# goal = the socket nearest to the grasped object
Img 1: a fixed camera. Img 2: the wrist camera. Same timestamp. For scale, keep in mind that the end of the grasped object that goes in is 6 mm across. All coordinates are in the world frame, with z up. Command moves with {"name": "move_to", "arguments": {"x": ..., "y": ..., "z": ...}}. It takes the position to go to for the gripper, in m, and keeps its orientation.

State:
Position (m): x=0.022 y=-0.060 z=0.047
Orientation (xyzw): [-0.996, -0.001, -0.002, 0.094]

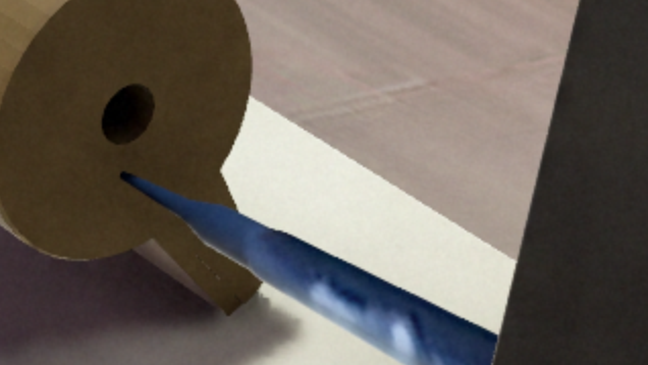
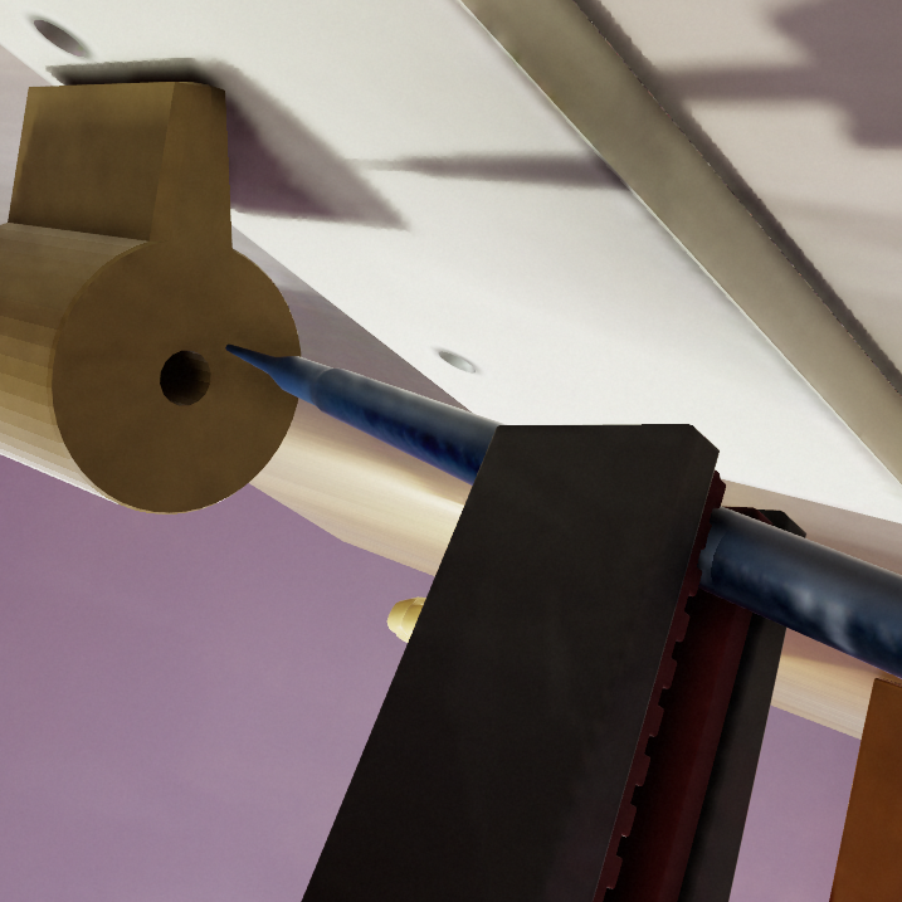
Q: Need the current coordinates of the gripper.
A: x=0.022 y=-0.060 z=0.047
